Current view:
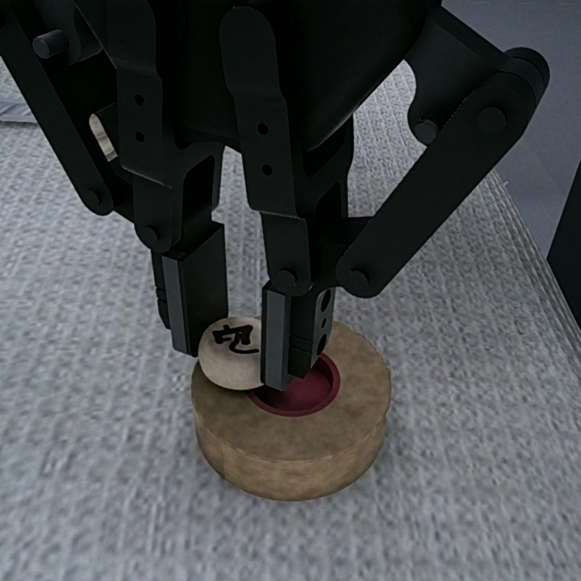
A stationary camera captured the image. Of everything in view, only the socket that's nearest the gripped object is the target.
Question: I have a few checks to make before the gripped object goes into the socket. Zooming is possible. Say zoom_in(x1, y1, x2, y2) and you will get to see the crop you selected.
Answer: zoom_in(70, 210, 400, 540)
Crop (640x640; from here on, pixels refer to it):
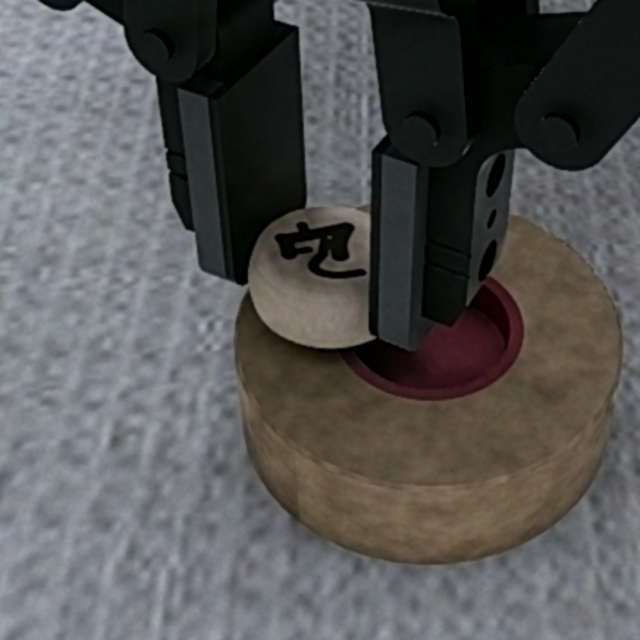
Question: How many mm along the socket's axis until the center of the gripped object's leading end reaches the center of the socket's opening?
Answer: 4.5 mm
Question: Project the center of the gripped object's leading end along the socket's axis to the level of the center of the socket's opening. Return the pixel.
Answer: [329, 321]
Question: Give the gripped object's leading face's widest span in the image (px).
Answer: 150 px
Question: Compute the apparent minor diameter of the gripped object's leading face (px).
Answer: 96 px
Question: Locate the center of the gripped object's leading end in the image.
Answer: [328, 302]
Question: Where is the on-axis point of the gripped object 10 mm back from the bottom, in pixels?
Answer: [331, 252]
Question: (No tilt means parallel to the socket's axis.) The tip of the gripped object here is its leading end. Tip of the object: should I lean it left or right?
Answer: Right.
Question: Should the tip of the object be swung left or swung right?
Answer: It should be swung right.
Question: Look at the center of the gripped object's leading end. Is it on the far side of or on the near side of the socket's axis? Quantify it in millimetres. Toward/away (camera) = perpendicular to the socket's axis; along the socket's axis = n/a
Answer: Far side, 1.0 mm
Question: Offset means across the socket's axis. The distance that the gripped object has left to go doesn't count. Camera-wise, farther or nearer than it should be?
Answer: Farther
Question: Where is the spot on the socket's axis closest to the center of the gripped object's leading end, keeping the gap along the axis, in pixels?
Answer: [429, 306]
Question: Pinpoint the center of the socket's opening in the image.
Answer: [429, 325]
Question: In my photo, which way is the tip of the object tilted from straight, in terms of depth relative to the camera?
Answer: Toward the camera
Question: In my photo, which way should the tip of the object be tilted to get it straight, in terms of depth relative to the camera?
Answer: Away from the camera
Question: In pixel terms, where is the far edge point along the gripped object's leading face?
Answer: [330, 256]
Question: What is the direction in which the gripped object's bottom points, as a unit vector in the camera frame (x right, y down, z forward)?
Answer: [-0.08, 0.83, 0.54]
